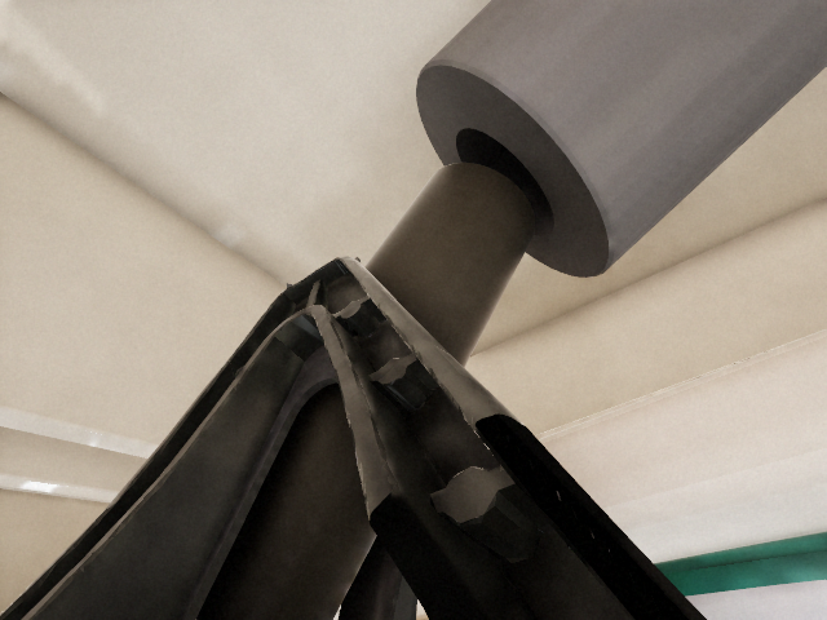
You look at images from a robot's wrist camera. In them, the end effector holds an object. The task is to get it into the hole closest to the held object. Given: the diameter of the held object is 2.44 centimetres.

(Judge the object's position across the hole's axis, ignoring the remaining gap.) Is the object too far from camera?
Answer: Yes

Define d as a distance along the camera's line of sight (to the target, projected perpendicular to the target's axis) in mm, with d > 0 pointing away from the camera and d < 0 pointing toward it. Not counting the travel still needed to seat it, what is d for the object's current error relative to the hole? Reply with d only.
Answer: 2.8

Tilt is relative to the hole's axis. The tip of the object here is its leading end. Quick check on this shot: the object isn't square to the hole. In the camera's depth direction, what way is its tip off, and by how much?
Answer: Away from the camera, 27°

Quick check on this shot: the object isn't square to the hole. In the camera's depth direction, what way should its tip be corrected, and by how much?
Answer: Toward the camera, 27°

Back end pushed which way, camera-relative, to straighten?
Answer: Away from the camera.

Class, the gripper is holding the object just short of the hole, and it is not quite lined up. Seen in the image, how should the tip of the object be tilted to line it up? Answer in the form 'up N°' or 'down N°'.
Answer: down 11°
